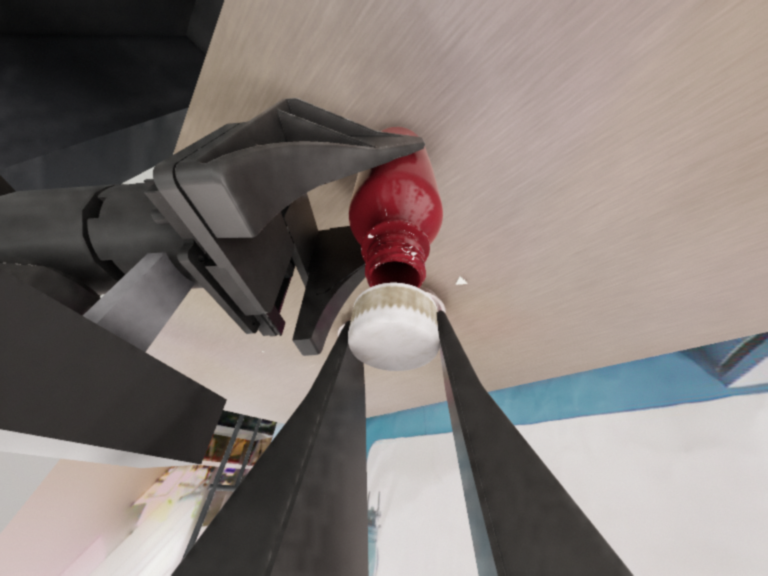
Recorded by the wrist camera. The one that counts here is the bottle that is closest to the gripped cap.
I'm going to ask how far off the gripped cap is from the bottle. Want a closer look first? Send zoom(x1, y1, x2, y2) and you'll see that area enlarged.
zoom(320, 200, 490, 370)
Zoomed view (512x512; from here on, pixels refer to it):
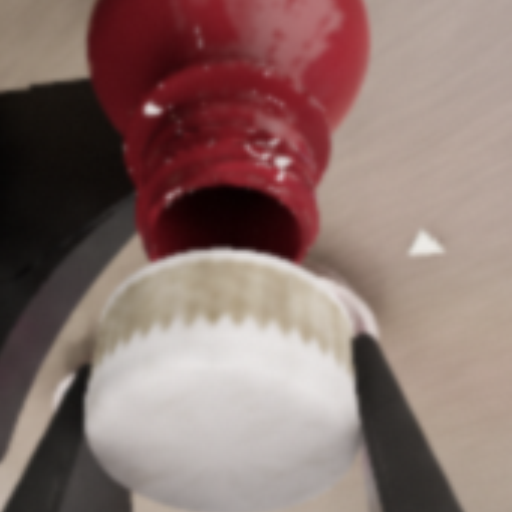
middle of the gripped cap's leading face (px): (225, 341)
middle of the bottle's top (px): (225, 242)
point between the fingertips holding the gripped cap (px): (239, 383)
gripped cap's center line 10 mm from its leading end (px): (222, 410)
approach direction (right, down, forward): [0.04, -0.74, 0.68]
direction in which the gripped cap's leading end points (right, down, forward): [0.07, -0.67, 0.74]
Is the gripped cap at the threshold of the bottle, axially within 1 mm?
no
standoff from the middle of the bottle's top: 19.5 mm
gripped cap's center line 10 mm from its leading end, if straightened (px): (224, 415)
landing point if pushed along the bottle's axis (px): (225, 228)
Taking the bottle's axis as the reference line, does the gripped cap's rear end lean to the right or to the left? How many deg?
1.5 degrees left
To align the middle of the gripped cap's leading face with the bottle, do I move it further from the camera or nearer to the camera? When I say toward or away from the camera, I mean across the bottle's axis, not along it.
further
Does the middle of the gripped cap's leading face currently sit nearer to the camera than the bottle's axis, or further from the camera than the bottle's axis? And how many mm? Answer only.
2.8 mm nearer
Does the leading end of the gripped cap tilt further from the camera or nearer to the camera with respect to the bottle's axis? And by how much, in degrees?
5.0 degrees further
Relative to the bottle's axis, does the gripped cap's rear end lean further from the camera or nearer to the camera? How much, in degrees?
5.0 degrees nearer
